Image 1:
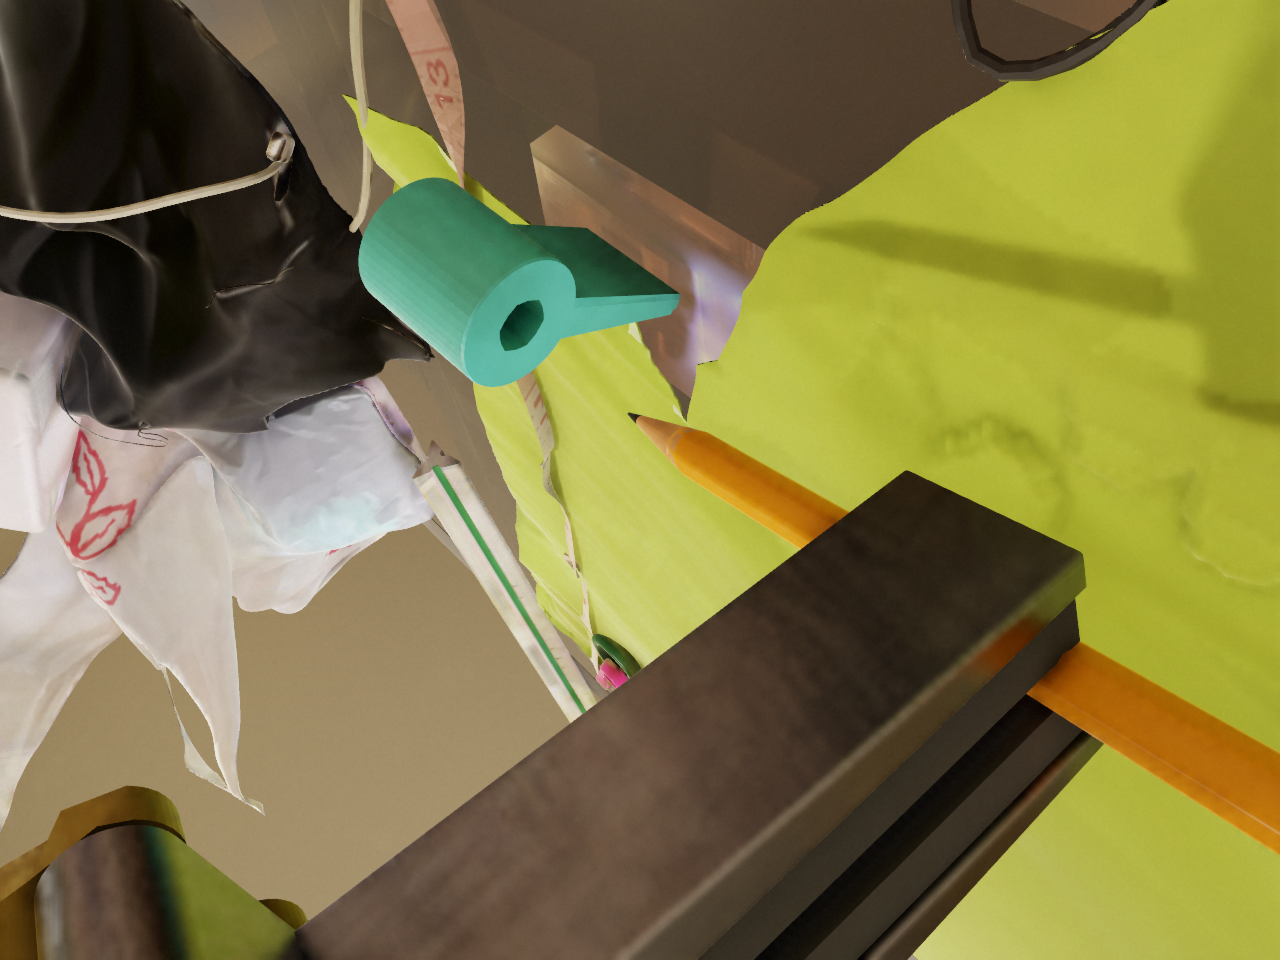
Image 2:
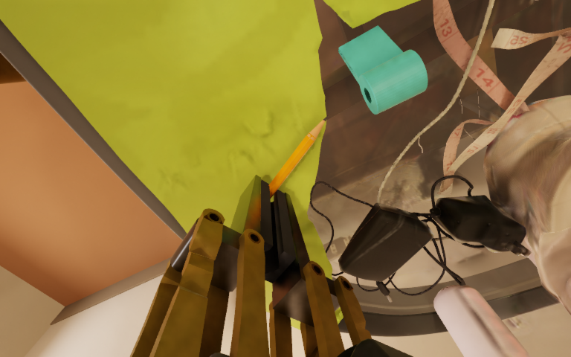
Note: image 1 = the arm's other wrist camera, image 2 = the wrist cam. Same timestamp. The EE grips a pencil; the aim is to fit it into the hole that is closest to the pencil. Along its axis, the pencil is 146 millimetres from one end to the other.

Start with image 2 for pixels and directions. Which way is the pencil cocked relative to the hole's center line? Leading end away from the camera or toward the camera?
Toward
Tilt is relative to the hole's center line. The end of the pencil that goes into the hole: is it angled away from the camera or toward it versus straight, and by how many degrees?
Toward the camera, 2°
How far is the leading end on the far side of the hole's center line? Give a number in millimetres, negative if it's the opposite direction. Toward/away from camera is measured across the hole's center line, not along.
0
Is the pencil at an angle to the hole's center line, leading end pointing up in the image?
Yes
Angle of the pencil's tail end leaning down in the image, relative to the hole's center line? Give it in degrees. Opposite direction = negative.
27
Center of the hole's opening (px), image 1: (522, 325)
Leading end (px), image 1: (628, 413)
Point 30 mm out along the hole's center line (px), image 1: (642, 421)
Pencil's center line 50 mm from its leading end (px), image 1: (839, 539)
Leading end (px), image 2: (327, 115)
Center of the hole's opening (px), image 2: (367, 95)
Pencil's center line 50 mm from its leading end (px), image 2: (282, 174)
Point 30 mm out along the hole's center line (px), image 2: (323, 117)
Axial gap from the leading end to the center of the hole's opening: 27 mm
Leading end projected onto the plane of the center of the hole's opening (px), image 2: (367, 95)
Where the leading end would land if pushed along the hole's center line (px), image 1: (520, 327)
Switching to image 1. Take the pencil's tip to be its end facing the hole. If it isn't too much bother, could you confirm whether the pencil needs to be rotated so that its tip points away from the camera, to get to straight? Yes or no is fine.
No
